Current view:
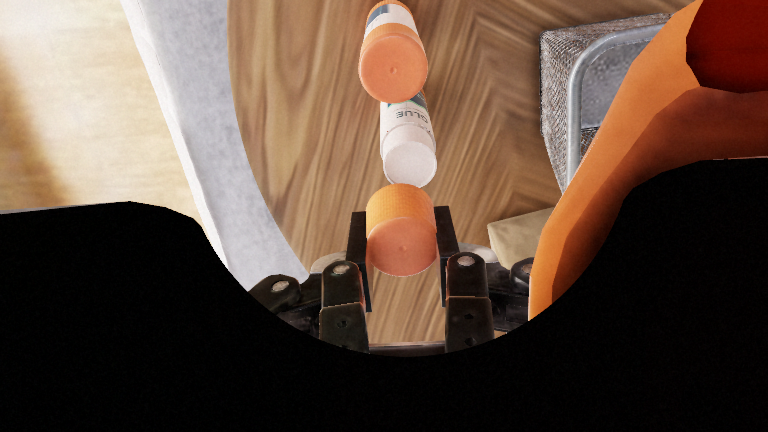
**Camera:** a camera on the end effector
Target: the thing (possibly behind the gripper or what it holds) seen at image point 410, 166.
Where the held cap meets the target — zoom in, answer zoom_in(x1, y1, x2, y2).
zoom_in(260, 130, 450, 320)
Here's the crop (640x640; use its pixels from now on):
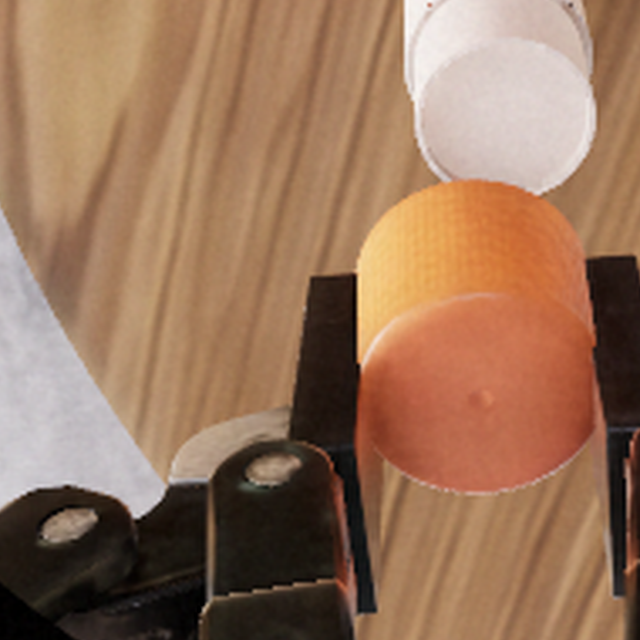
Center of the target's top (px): (505, 122)
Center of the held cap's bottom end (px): (471, 281)
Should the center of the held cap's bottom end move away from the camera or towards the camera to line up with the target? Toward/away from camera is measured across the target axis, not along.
Towards
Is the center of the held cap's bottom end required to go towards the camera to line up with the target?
Yes
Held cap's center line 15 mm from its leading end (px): (476, 350)
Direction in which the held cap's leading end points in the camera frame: [-0.01, -0.52, 0.85]
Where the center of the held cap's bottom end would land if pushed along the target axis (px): (465, 173)
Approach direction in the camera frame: [0.00, -0.52, 0.86]
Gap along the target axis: 28.3 mm
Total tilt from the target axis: 1°
